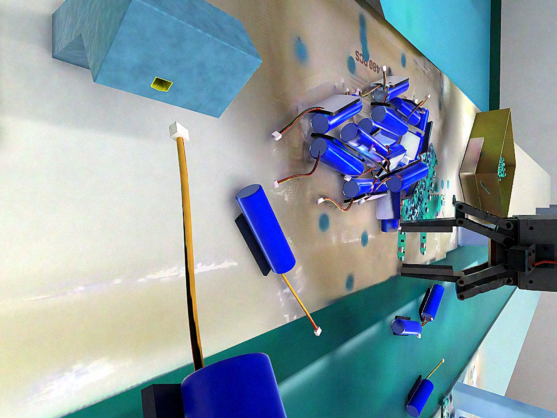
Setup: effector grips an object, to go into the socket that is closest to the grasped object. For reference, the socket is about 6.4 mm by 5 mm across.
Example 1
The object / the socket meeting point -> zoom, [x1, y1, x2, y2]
[70, 30, 260, 220]
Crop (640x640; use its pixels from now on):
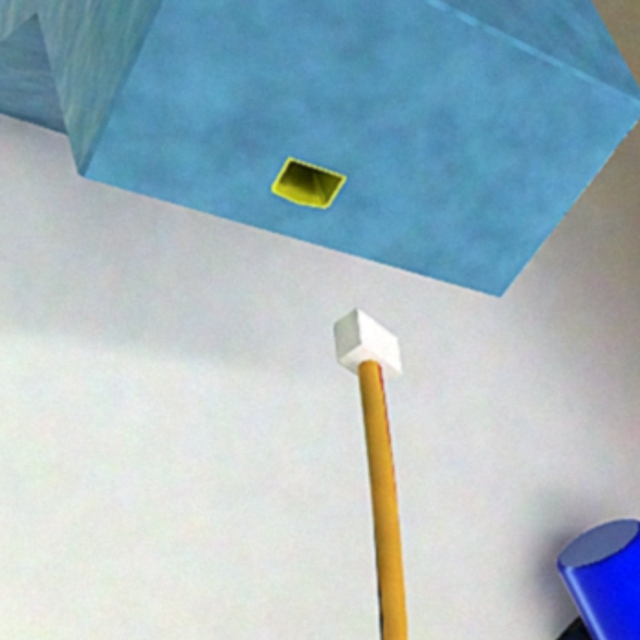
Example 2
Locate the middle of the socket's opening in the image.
(307, 185)
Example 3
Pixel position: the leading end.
(364, 331)
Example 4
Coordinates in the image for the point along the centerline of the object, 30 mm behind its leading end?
(416, 562)
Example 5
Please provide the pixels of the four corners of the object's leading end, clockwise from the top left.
(330, 326), (356, 305), (396, 336), (371, 355)
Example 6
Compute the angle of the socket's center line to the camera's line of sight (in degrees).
42°
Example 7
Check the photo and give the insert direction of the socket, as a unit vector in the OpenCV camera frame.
[-0.39, -0.84, 0.39]
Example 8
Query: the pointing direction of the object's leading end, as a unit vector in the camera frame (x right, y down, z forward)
[-0.31, -0.79, 0.53]
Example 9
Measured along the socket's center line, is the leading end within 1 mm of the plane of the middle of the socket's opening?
No
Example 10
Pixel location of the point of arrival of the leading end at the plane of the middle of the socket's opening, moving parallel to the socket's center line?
(294, 140)
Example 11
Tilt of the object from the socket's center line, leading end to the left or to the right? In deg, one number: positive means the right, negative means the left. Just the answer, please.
+5
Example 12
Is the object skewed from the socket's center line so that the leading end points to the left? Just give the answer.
No
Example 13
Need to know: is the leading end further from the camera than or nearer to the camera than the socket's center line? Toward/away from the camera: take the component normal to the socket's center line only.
Nearer
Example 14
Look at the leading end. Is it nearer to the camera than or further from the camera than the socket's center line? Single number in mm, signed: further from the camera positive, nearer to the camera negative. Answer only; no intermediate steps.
-6.3
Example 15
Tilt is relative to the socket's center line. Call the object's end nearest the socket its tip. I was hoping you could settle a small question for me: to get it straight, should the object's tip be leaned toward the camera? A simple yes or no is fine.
Yes
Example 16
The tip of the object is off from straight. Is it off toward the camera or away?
away
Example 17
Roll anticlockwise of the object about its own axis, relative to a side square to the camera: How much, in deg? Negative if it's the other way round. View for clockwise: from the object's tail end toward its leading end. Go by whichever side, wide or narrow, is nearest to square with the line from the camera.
+35
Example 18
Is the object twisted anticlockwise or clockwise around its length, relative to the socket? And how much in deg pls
Clockwise, 19°
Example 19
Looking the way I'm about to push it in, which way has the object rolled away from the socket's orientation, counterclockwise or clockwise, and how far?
Clockwise, 19°.
